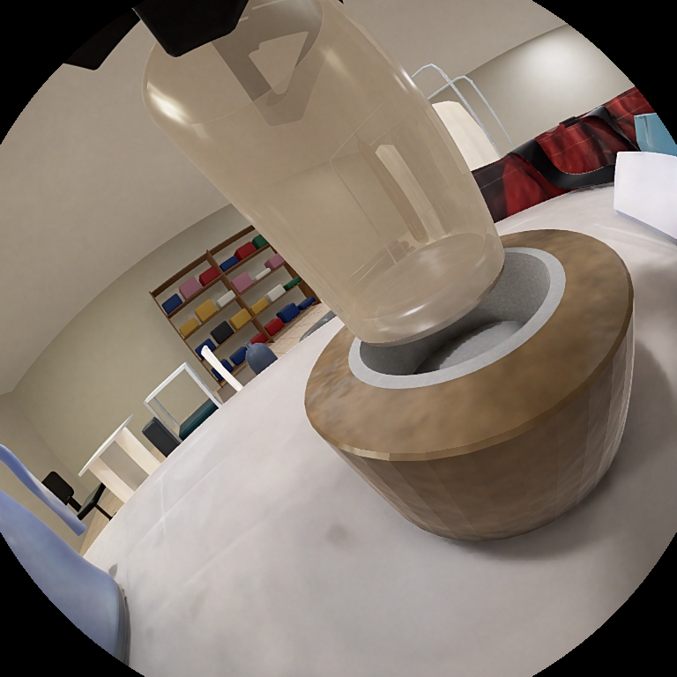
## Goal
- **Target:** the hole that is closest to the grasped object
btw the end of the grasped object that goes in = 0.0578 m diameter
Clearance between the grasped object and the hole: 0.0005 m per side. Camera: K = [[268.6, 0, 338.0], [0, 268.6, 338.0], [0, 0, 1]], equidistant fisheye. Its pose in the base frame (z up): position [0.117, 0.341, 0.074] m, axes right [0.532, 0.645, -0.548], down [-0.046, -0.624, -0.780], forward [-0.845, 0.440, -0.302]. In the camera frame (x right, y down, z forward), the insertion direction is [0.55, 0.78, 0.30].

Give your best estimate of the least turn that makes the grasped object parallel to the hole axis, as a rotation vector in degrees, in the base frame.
[-4, 0, 0]
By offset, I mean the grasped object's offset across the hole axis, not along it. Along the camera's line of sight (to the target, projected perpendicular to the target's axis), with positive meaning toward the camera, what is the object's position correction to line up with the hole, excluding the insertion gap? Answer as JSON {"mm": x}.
{"mm": 10.2}
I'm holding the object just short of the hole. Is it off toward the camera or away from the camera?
It's off away from the camera.
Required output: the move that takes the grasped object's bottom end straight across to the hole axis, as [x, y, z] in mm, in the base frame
[9.5, -5.5, 0.0]
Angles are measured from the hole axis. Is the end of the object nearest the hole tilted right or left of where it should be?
right
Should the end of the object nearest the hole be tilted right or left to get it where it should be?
left
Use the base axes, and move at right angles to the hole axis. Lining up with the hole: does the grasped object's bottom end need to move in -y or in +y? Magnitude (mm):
-y, 5.5 mm
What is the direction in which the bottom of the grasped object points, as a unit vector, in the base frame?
[0.00, 0.06, -1.00]
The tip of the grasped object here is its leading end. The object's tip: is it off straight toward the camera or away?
Away, by 3°.
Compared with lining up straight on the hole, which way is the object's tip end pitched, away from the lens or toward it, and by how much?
Away from the lens, 3°
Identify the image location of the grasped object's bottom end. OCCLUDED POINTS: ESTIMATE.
(428, 291)
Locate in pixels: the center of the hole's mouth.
(448, 301)
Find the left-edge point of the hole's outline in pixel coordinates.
(360, 345)
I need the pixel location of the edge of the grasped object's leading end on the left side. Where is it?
(360, 330)
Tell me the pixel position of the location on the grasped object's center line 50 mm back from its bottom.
(334, 155)
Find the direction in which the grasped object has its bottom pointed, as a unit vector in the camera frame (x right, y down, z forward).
[0.59, 0.74, 0.33]
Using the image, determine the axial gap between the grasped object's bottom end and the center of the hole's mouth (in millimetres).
1.5 mm
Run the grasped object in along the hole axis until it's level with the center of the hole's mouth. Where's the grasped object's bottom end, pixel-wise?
(431, 295)
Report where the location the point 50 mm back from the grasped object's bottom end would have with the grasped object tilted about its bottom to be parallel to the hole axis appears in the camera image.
(341, 152)
